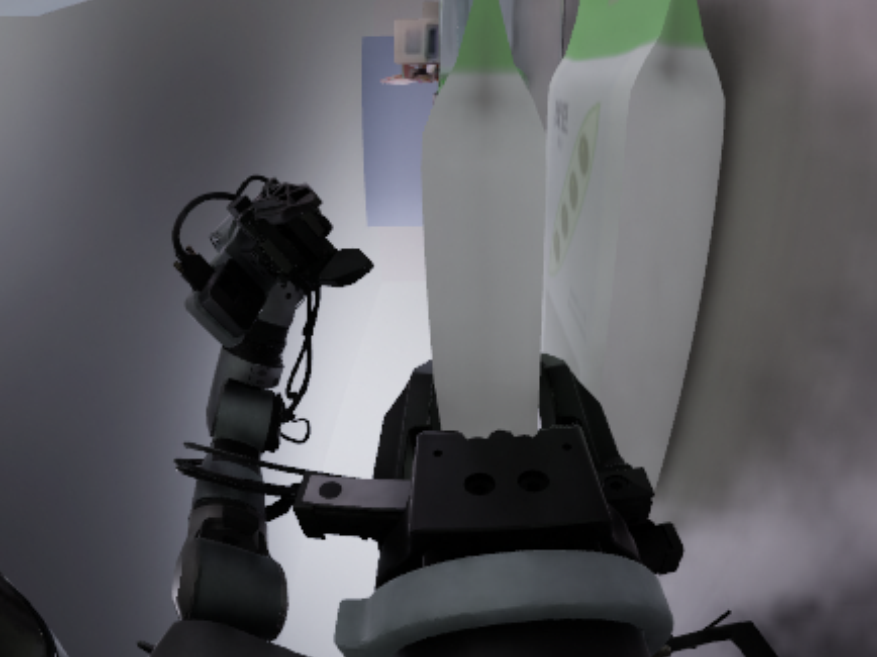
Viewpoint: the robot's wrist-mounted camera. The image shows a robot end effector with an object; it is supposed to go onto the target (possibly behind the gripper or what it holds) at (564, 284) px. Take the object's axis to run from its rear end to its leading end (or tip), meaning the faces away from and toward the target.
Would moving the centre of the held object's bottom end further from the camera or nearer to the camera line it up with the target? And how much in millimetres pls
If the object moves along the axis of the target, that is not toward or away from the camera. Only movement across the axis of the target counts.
Can't tell exactly from this view: probably between 4 mm nearer and 15 mm further. I'd look again from closer, or from another side.
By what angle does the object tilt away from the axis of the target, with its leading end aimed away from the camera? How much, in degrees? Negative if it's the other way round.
-1
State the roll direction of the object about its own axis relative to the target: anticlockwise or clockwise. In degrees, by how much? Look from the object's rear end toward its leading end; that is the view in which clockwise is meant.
Anticlockwise, 1°
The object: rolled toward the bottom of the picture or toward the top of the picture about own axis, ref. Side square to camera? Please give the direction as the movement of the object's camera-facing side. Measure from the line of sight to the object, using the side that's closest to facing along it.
Down
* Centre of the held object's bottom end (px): (518,329)
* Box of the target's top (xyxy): [535, 82, 627, 524]
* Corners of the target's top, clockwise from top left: (547,82), (627,87), (578,524), (535,366)
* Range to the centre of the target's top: 22.4 cm
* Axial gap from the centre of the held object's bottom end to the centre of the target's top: 23 mm
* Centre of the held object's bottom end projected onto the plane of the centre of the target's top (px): (568,326)
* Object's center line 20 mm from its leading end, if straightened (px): (473,330)
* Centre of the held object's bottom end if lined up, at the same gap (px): (515,285)
